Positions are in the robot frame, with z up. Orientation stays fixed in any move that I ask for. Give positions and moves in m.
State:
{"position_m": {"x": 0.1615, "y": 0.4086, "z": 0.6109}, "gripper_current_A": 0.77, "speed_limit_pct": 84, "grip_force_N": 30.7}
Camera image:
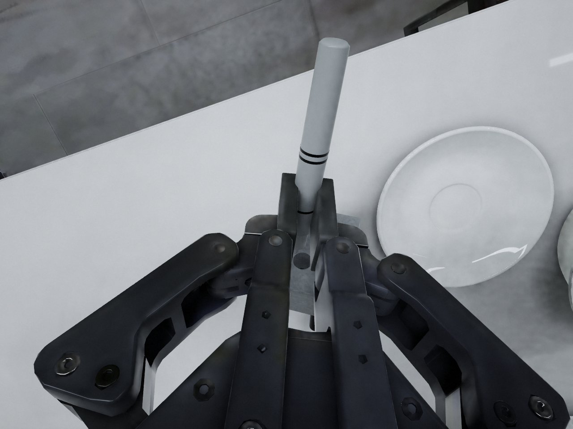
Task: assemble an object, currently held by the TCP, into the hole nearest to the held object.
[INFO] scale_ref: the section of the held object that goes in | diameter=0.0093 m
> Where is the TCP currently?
{"x": 0.1615, "y": 0.4086, "z": 0.6109}
